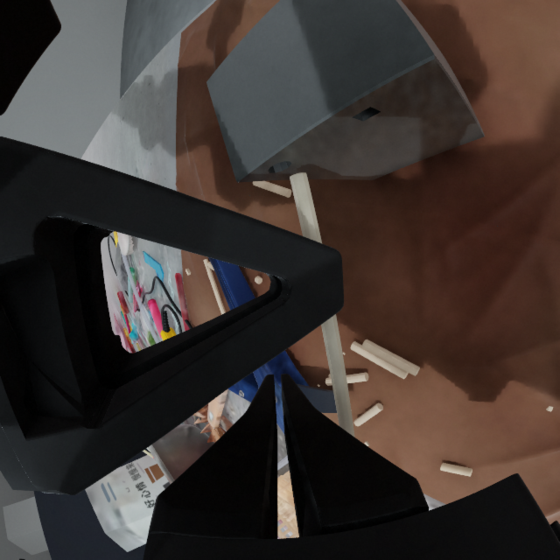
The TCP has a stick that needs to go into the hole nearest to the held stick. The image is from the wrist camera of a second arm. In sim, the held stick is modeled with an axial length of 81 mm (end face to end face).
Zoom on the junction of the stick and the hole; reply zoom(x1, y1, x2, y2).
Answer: zoom(230, 130, 360, 260)
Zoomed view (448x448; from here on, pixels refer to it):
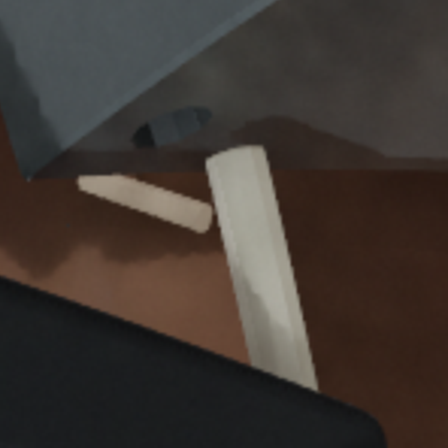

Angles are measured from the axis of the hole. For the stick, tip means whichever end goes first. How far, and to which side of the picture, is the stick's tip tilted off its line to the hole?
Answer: 6° to the right

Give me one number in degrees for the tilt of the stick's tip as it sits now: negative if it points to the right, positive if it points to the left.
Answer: -6°

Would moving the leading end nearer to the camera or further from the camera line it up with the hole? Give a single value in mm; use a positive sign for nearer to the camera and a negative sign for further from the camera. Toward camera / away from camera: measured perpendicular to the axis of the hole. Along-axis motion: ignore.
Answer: 2

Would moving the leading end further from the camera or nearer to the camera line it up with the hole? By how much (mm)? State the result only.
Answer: 2 mm nearer

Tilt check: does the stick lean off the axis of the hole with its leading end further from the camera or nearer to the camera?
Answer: nearer

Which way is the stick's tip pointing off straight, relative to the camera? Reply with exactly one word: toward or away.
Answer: toward

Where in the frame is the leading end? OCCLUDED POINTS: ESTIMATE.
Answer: [234, 153]

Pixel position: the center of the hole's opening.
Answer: [171, 127]

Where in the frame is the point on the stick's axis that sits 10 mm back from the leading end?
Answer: [265, 291]

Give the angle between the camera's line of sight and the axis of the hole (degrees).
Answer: 72

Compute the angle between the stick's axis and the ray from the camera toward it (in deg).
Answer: 81

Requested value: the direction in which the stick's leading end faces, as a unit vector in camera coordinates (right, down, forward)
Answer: [-0.22, -0.96, -0.18]

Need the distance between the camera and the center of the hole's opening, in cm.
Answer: 6.9 cm

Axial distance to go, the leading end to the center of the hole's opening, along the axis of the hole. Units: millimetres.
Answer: 3 mm

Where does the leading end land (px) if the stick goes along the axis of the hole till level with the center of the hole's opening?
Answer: [222, 120]
